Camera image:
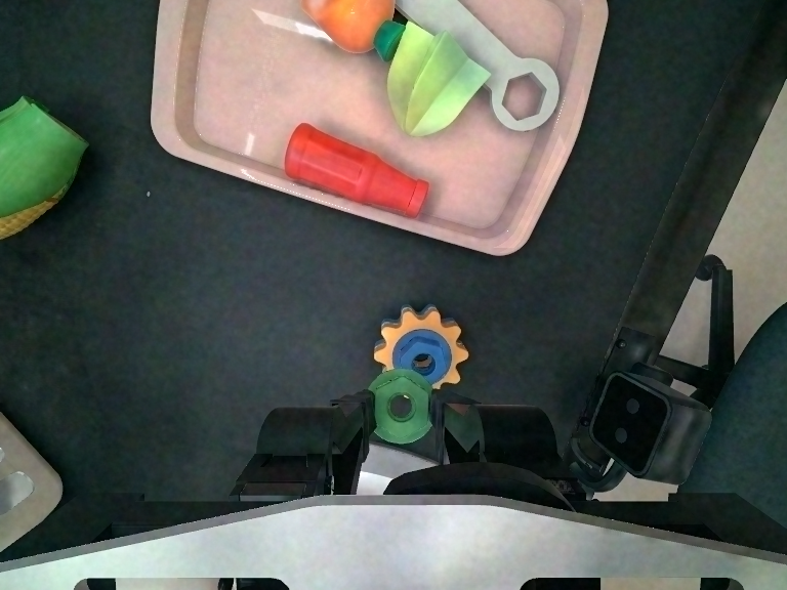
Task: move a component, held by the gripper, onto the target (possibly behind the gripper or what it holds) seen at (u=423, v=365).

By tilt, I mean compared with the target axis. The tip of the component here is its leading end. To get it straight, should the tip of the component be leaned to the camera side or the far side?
Lean it 21° to the camera side.

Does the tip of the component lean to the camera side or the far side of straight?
It leans to the far side, by 21°.

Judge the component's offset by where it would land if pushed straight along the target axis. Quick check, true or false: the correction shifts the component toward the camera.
True

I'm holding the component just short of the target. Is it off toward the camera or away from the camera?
It's off away from the camera.

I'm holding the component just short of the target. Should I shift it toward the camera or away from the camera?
I should shift it toward the camera.

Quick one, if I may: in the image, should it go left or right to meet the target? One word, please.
right
